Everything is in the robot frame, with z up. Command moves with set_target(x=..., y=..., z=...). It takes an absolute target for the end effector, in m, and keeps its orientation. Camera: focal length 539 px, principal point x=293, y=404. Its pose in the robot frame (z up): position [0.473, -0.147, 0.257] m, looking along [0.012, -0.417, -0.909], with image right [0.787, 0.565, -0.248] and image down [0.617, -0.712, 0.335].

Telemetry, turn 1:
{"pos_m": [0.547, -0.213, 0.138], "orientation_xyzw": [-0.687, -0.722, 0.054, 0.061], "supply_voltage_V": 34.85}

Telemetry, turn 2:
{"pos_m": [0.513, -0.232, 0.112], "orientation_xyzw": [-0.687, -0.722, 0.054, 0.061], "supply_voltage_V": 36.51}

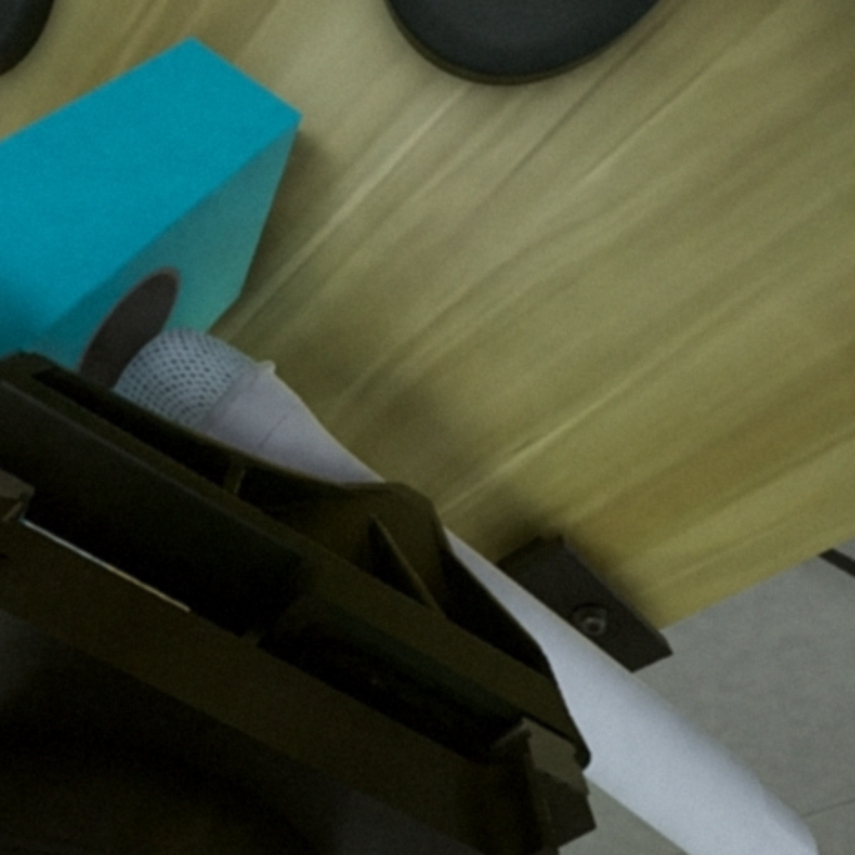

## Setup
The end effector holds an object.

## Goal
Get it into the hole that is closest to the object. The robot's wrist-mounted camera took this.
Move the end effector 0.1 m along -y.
set_target(x=0.513, y=-0.332, z=0.112)
